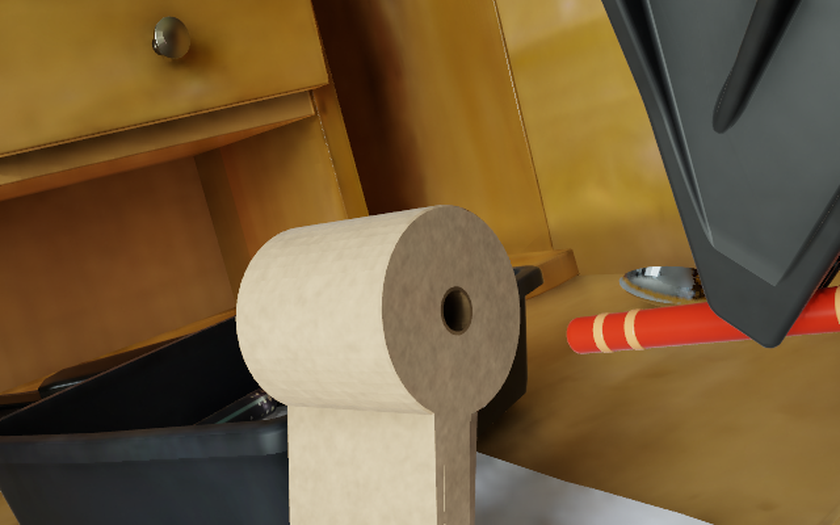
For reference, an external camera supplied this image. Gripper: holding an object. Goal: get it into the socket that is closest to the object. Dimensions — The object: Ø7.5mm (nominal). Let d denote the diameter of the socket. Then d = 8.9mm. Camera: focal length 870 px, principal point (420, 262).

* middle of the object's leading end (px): (574, 336)
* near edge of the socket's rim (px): (443, 311)
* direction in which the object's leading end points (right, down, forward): [-0.71, 0.14, 0.69]
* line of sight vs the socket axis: 49.2°
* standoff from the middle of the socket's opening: 0.0280 m
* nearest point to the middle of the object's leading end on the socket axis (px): (565, 305)
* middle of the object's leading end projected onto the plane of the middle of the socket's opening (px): (465, 337)

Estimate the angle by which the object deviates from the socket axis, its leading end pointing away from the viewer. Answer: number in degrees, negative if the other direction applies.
1.4

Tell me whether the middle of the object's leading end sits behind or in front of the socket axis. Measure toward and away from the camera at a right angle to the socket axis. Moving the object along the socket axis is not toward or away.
behind

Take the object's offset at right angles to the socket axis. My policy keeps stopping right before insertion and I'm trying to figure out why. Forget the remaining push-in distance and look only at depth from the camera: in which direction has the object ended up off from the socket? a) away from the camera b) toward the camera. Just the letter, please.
a

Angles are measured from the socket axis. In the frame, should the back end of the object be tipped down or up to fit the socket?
down

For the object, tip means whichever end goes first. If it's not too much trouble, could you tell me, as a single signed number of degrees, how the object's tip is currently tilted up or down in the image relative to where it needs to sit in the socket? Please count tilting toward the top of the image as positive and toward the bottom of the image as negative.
-4.1°

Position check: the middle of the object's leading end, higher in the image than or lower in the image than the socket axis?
lower

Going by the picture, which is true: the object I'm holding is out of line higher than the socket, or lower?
lower
